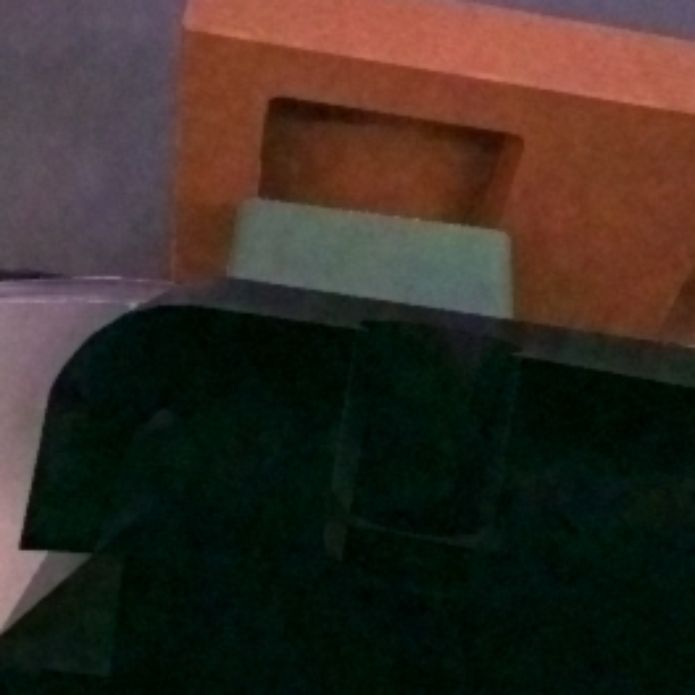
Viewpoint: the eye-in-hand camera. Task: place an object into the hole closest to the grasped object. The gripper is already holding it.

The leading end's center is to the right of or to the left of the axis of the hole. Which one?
Left
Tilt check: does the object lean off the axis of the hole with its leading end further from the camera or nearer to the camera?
Nearer
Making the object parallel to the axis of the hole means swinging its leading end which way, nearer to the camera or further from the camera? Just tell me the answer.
Further
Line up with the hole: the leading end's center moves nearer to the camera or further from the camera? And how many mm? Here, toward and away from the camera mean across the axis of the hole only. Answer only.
1.9 mm nearer
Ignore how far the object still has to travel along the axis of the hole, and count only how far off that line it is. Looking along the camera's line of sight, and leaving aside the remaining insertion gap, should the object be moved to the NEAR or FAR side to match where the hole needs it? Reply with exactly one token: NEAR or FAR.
NEAR
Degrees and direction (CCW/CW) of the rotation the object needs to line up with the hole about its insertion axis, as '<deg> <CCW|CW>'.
2 CW
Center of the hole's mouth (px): (377, 214)
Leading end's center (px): (361, 298)
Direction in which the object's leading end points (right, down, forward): [0.04, -0.79, 0.62]
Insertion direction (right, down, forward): [0.01, -0.72, 0.69]
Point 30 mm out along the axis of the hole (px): (371, 358)
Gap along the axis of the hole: 16.6 mm
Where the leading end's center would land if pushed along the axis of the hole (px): (365, 223)
